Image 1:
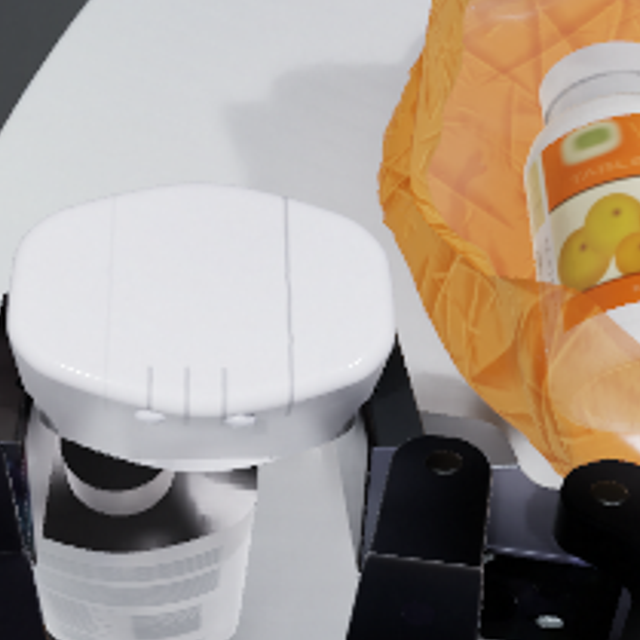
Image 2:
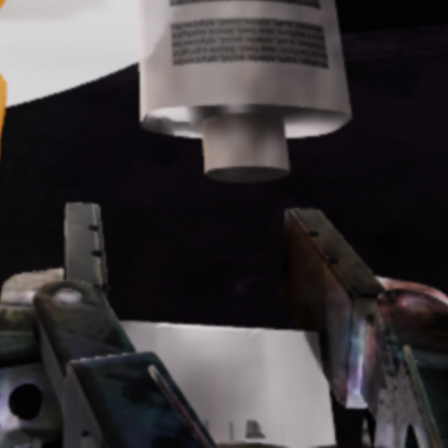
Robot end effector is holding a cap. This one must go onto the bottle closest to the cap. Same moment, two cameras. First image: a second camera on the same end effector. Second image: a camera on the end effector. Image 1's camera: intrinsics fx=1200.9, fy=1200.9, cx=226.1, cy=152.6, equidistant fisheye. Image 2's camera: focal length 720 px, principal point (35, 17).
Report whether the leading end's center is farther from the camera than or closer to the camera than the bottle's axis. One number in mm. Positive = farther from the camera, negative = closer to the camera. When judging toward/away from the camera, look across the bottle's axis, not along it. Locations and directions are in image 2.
-4
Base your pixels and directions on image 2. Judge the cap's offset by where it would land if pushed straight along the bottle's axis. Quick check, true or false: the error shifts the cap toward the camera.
True
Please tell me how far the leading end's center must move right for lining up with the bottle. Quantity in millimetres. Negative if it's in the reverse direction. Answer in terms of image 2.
12
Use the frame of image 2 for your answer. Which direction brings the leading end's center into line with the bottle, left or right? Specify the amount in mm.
Right, 12 mm
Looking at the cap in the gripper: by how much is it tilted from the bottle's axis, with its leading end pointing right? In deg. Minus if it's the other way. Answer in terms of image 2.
1
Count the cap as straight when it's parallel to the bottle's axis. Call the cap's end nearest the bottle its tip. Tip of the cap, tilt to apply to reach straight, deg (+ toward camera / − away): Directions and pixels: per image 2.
2°
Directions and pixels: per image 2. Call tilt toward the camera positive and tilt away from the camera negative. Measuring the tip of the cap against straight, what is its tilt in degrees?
-2°
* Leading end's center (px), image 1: (197, 362)
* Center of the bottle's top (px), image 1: (116, 437)
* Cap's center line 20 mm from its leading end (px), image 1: (203, 292)
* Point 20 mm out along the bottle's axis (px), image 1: (109, 385)
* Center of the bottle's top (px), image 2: (247, 174)
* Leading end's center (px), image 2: (200, 327)
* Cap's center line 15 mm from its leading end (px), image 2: (204, 411)
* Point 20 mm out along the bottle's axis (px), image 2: (255, 270)
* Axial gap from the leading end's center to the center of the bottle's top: 31 mm
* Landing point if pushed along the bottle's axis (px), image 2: (191, 171)
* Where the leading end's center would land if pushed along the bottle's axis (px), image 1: (196, 448)
